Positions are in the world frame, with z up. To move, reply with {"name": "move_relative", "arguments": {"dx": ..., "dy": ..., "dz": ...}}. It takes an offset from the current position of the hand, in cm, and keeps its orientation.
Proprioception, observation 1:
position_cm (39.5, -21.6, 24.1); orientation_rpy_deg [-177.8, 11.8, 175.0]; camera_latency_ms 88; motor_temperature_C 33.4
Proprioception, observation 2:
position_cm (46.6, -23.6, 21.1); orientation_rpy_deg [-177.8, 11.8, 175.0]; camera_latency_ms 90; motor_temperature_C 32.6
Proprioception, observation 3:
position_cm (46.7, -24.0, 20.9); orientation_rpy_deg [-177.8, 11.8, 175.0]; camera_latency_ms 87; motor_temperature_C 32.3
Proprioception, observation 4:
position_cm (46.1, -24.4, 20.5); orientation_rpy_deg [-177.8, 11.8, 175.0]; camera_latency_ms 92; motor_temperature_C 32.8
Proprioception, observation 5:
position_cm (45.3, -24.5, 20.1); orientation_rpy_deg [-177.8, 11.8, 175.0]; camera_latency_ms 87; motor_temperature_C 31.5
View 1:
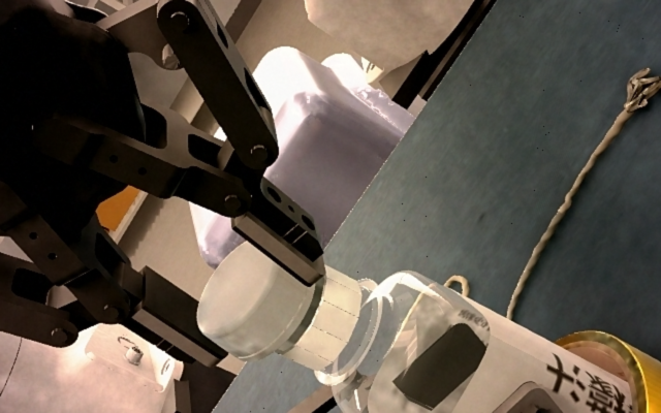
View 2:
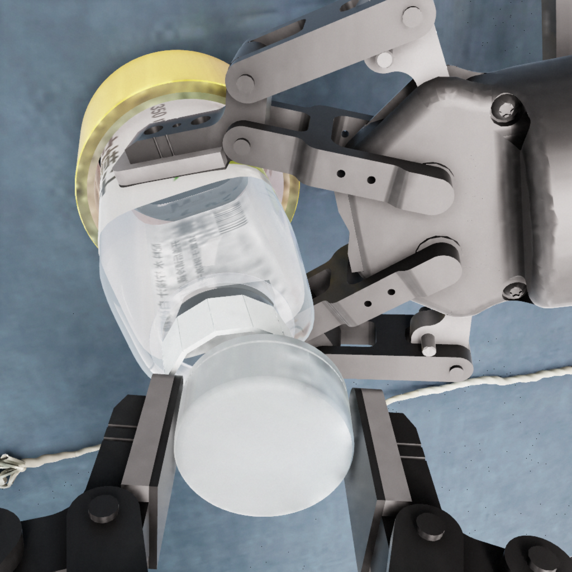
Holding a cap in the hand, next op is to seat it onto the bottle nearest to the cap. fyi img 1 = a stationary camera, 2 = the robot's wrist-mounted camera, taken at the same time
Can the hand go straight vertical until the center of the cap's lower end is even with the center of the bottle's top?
{"name": "move_relative", "arguments": {"dx": 0.0, "dy": 0.0, "dz": -0.6}}

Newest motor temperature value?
31.5 C

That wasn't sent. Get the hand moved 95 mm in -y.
{"name": "move_relative", "arguments": {"dx": 0.0, "dy": -9.5, "dz": 0.0}}
